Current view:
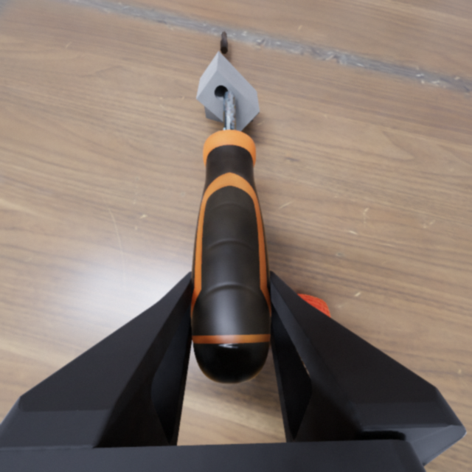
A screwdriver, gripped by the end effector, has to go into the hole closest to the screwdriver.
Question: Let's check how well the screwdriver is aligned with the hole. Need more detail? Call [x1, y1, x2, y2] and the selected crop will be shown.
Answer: [190, 50, 290, 150]
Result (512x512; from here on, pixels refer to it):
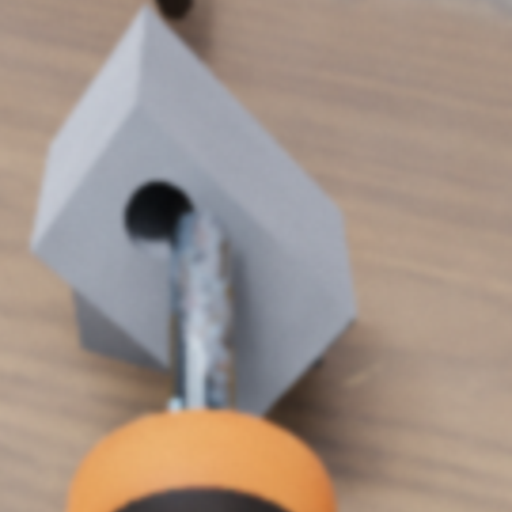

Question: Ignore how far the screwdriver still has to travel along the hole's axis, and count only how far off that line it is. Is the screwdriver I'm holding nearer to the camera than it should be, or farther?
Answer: It's farther than it should be.

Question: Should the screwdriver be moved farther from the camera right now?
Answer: No

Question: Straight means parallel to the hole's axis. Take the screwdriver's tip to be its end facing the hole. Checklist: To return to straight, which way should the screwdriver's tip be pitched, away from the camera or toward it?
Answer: The tip should be pitched 12° away from the camera.

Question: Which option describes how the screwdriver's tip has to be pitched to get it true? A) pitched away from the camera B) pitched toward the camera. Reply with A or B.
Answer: A

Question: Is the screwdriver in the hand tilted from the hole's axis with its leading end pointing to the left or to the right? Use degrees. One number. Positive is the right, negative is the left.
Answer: -1

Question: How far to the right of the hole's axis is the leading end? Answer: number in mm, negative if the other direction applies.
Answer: 5.6

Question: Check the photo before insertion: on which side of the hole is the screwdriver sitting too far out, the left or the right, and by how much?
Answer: The right, 5.6 mm
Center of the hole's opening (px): (160, 221)
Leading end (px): (200, 240)
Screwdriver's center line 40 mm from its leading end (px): (202, 456)
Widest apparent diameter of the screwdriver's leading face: 61 px
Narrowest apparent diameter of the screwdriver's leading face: 58 px
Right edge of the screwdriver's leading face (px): (230, 241)
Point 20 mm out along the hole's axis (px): (156, 292)
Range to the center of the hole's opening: 18.8 cm
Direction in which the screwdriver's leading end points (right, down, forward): [-0.02, -0.92, 0.40]
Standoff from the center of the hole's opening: 1.8 mm
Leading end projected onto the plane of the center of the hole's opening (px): (200, 234)
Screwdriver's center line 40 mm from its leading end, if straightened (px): (198, 396)
